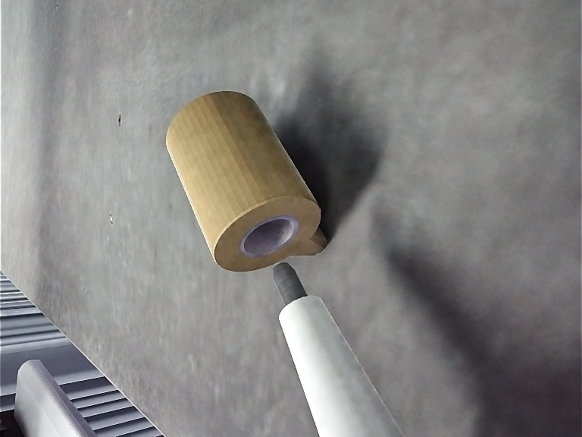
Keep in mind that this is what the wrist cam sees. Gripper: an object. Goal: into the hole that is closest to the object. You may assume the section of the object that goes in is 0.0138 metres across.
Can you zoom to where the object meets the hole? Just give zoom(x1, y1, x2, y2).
zoom(130, 127, 440, 437)
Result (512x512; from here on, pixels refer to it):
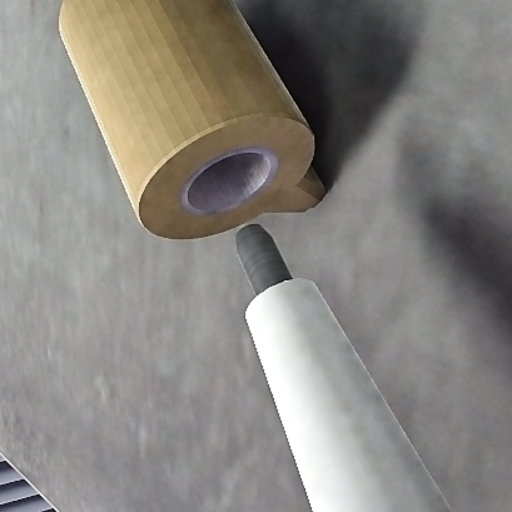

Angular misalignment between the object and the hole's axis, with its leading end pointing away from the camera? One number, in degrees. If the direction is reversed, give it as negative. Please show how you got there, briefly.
Leading end at (248, 231)
30 mm back along its center line: (330, 408)
If it were straight, that would be at (339, 411)
The difference has a component of 5.5 px towards the camera
At about 1.73 px/mm, that's 5.5 / 1.73 = 3.2 mm
Its back end leans asin(3.2 / 30) = 6° that way, so its leading end points away from the camera
Answer: 6

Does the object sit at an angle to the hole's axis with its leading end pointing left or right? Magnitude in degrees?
1 deg right

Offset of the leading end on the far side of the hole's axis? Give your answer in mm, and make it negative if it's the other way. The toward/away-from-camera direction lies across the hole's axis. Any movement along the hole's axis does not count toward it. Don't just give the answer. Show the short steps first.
Leading end at (248, 231), hole at (229, 182)
Gap along the axis ≈ 9.6 mm
Pushed straight in, it lands at (223, 183)
Its miss has a component of 1.4 px towards the camera
Scale that way ≈ 3.14 px/mm
Offset = 1.4 / 3.14 = 0.4 mm
Answer: -0.4

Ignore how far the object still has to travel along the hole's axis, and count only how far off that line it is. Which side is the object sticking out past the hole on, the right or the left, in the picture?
left

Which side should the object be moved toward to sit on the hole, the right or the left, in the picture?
right

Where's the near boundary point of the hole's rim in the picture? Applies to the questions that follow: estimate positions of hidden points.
(218, 161)

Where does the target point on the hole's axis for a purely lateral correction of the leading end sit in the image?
(254, 230)

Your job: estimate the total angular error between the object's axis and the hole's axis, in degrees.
6
